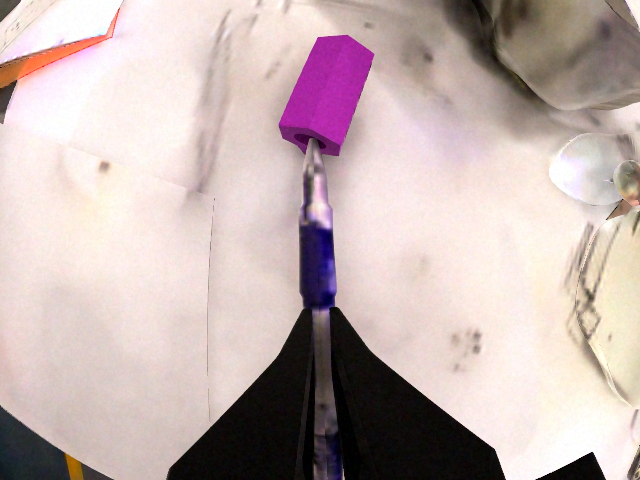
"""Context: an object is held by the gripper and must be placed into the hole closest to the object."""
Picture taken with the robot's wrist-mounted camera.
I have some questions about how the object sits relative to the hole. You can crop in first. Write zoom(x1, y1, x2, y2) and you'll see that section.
zoom(210, 110, 370, 270)
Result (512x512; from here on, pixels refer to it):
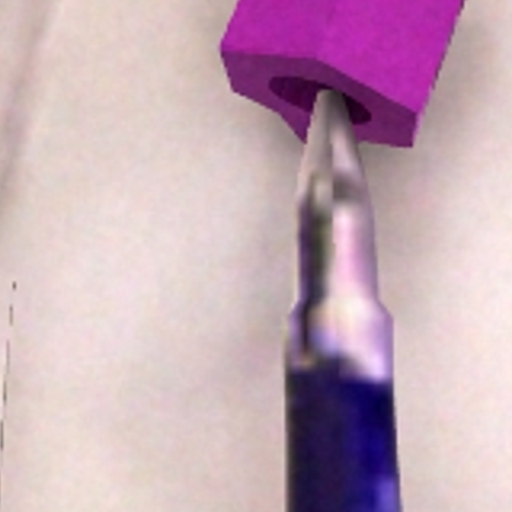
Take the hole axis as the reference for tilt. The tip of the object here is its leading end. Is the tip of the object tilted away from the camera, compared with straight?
Yes
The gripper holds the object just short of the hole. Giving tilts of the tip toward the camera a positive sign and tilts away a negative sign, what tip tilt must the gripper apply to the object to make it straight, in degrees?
+4°
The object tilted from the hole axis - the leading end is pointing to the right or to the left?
Left
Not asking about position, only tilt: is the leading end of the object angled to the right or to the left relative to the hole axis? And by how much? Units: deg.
Left, 21°
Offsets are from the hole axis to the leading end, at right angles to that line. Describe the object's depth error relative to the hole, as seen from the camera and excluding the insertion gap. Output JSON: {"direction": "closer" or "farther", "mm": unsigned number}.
{"direction": "closer", "mm": 7}
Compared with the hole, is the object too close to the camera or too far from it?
Too close
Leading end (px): (329, 93)
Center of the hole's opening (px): (319, 101)
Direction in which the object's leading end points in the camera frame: [-0.04, -1.00, 0.03]
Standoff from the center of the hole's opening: 1 mm
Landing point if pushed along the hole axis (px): (331, 87)
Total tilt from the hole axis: 22°
